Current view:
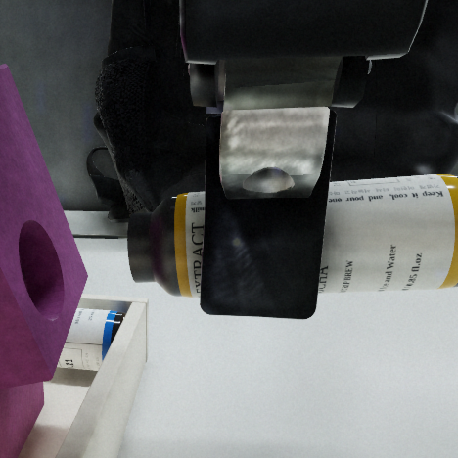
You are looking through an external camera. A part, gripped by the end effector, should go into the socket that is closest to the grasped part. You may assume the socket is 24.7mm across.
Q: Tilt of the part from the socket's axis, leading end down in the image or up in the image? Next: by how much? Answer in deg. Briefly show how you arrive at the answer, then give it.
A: Leading end at [135, 248]
50 mm back along its center line: [364, 235]
If it were straight, that would be at [360, 197]
The difference has a component of 38.4 px down in the image
At about 4.71 px/mm, that's 38.4 / 4.71 = 8.2 mm
Its rear end leans asin(8.2 / 50) = 9° that way, so its leading end points up in the image
=> up, 9°

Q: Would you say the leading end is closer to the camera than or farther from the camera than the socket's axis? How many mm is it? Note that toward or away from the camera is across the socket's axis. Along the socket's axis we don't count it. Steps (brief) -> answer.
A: Leading end at [135, 248], socket at [43, 270]
Gap along the axis ≈ 23.2 mm
Pushed straight in, it lands at [43, 269]
Its miss has a component of 0.1 px farther from the camera
Scale that way ≈ 1.58 px/mm
Offset = 0.1 / 1.58 = 0.1 mm
=> farther, 0.1 mm

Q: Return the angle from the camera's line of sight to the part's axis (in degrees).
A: 78°

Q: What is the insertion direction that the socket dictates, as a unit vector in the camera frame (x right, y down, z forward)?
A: [-0.96, 0.20, 0.20]

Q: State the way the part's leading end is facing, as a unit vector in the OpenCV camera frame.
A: [-0.98, 0.04, 0.19]

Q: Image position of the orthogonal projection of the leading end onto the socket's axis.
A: [135, 249]
